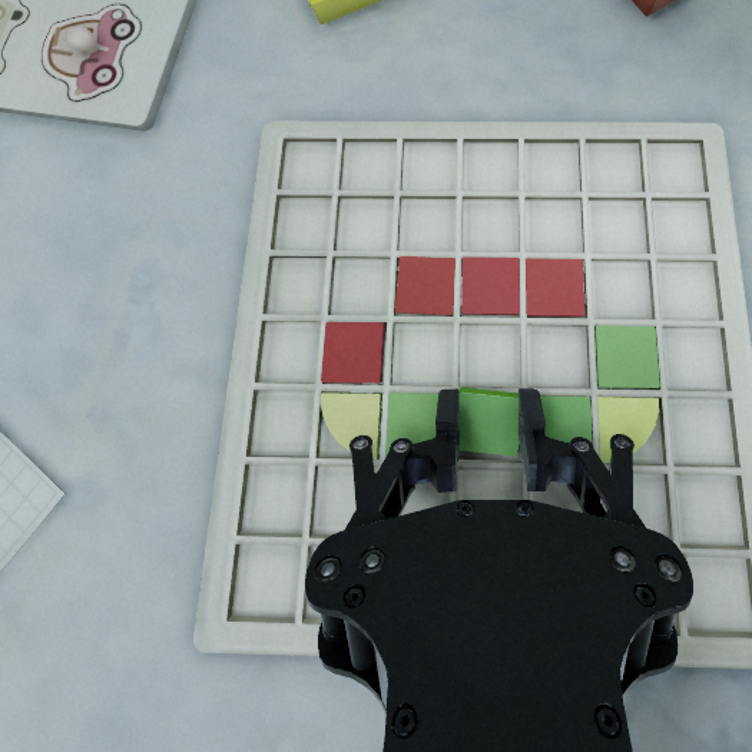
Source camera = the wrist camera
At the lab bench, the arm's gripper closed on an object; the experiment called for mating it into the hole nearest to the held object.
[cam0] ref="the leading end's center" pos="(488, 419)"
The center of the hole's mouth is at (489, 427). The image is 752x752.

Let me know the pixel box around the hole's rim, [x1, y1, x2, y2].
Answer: [456, 393, 522, 463]
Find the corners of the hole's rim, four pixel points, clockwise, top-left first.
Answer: (458, 393), (521, 394), (522, 463), (456, 461)
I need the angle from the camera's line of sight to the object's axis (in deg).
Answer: 34 deg
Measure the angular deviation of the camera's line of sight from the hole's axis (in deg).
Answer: 9 deg
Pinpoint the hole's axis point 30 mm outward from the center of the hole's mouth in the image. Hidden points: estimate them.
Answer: (491, 441)
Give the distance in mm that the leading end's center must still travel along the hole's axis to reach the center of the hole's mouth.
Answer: Can't tell exactly when looking along the axis: roughly 0 to 13 mm. A look from the side would help.
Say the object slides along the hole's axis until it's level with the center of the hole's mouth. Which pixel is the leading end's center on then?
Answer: (488, 416)
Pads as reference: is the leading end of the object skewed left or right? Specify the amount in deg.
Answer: Hard to tell from this view: probably between 18 deg left and 17 deg right. A closer look or another angle would help.
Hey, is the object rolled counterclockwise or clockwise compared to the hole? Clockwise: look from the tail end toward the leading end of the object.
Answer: Clockwise
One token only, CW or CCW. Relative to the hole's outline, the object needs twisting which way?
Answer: CCW
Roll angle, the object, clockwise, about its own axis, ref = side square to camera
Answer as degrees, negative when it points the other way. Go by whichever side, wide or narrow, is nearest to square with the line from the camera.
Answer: 10
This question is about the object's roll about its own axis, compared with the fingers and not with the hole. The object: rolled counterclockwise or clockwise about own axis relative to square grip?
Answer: Clockwise
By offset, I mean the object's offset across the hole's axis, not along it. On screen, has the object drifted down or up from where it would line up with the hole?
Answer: Up
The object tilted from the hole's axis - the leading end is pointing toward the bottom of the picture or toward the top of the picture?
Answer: Up
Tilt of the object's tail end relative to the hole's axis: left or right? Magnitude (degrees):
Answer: Unclear from this view: somewhere between 6 deg left and 27 deg right. I'd look again from closer, or from another side.
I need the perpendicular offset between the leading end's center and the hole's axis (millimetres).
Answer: 4.6 mm
